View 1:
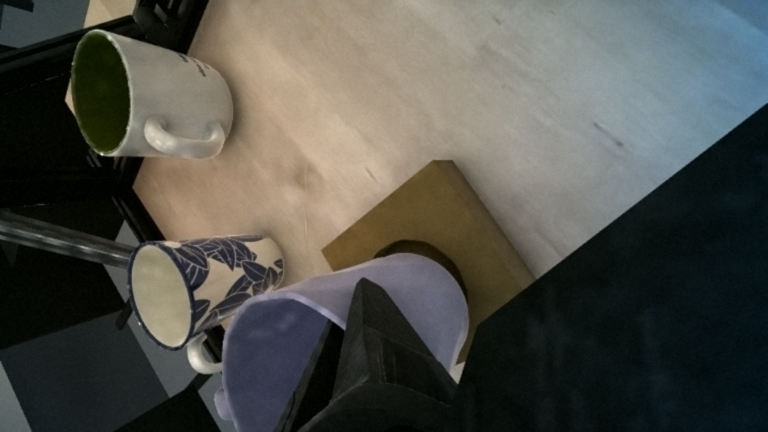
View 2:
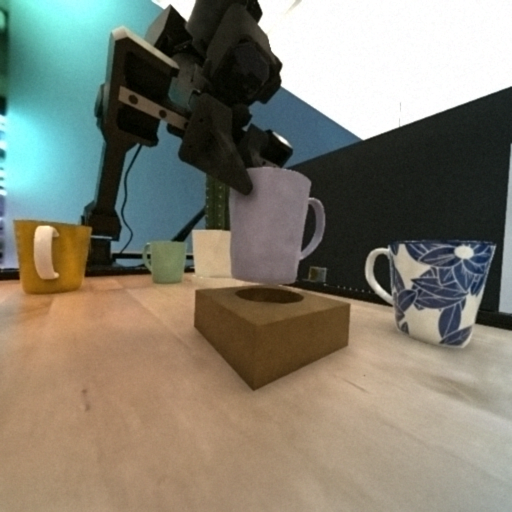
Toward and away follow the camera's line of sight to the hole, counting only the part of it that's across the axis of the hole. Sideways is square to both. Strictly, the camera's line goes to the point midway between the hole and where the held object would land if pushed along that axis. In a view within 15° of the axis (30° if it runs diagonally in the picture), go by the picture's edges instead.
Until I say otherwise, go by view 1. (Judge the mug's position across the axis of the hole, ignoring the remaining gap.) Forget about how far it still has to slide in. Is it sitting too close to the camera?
Yes
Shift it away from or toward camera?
Away
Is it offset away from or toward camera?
Toward
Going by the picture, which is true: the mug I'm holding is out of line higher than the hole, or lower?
lower
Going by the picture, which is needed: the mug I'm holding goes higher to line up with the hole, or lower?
higher
